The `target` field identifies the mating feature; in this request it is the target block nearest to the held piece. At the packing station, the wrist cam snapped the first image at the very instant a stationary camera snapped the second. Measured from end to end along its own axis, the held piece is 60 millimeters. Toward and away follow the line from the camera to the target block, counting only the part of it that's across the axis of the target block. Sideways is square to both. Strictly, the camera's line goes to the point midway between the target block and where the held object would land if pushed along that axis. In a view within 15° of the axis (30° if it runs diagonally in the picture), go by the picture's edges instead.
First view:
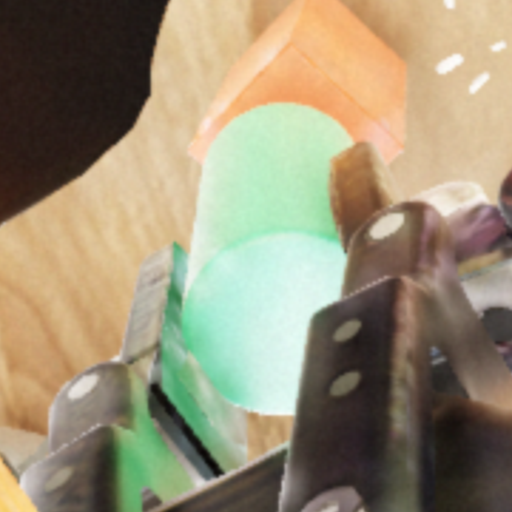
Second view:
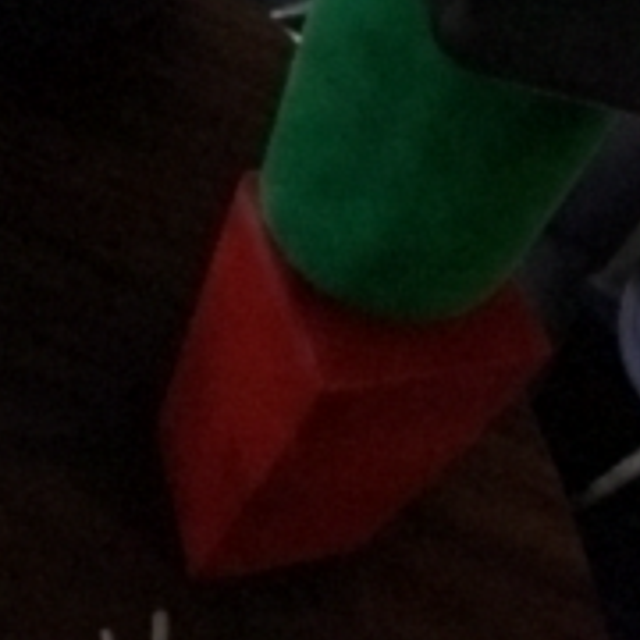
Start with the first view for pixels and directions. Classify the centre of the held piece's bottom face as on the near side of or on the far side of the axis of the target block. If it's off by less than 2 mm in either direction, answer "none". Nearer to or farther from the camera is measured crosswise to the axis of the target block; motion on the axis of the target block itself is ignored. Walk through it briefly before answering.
The first view: leading end at [282, 177], target block at [294, 150]
The second view: leading end at [390, 208], target block at [400, 261]
Let g be the gap along the axis, d the offset away from the first view's camera, and s the offset to the right in the first view
s ≈ -0.8 mm
In the first view it looks 5.2 mm out along the axis: 0.32 g + 0.95 d + 0.01 s = 5.2
In the second view it looks 4.3 mm out along the axis: 0.74 g + 0.19 d - 0.64 s = 4.3
Solving: g = 4.1 mm, d = 4.1 mm
=> Far side
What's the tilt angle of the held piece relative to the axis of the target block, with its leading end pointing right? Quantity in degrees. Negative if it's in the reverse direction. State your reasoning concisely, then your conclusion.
Leading end at [282, 177]
50 mm back along its center line: [289, 300]
If it were straight, that would be at [248, 292]
The difference has a component of 41.8 px right
At about 6.96 px/mm, that's 41.8 / 6.96 = 6.0 mm
Its rear end leans asin(6.0 / 50) = 7° that way, so its leading end points left
=> -7
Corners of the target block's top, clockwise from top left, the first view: [289, 40], [406, 148], [299, 253], [184, 151]
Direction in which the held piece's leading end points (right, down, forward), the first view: [-0.03, -0.38, 0.92]
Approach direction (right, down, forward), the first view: [0.09, -0.36, 0.93]
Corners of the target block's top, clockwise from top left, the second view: [240, 167], [452, 167], [559, 353], [322, 393]
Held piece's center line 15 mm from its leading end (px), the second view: [437, 106]
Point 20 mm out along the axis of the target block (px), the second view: [481, 120]
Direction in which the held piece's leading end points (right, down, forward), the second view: [-0.15, 0.67, 0.72]
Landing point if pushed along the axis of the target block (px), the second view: [377, 233]
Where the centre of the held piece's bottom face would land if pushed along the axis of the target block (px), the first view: [284, 169]
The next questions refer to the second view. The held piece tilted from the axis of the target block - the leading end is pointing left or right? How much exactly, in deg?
Right, 2°
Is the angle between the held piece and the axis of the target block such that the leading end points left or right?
Right
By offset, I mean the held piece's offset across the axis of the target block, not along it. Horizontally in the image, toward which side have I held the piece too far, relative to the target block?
The left.
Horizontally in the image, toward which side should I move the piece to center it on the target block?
The right.
